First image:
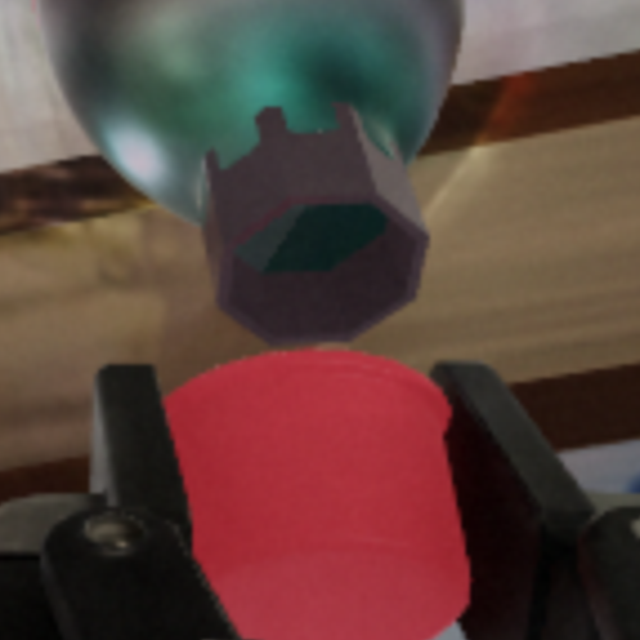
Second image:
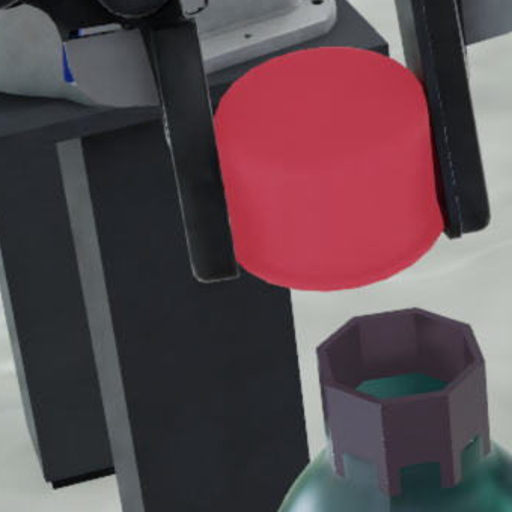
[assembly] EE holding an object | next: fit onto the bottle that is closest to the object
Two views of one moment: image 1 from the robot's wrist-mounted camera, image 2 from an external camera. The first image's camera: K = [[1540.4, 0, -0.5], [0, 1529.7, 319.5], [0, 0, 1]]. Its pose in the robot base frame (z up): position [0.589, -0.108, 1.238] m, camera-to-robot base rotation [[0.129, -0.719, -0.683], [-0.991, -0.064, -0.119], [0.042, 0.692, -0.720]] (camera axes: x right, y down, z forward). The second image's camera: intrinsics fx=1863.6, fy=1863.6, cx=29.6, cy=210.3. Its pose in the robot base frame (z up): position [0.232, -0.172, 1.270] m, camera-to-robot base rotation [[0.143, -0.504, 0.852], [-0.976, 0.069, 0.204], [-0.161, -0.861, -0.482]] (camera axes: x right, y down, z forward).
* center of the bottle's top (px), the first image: (320, 273)
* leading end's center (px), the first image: (294, 435)
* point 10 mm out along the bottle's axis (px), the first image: (337, 331)
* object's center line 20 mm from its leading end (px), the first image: (316, 605)
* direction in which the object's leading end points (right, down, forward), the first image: [0.01, -0.80, 0.60]
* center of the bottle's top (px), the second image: (397, 353)
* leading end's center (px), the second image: (333, 217)
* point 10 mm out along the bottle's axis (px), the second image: (393, 299)
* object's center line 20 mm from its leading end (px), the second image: (318, 109)
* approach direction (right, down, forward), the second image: [0.16, 0.86, 0.48]
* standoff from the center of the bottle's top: 25.6 mm
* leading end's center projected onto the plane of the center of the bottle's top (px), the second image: (347, 360)
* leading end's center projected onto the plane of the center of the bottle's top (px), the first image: (255, 275)

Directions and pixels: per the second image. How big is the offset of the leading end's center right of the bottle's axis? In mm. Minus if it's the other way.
-7.7

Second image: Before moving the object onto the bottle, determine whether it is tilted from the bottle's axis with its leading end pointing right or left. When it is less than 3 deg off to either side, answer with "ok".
ok

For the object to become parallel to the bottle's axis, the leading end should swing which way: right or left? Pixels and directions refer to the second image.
left

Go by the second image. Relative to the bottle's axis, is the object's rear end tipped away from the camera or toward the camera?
toward

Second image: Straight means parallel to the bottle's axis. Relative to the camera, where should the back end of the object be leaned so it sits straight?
Away from the camera

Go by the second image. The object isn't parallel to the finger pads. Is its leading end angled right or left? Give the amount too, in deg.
left, 0.1 deg

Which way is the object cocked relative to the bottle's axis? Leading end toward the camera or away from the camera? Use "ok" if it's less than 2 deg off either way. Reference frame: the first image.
toward

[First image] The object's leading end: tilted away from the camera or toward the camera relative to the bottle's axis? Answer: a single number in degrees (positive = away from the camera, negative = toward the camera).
-8.3
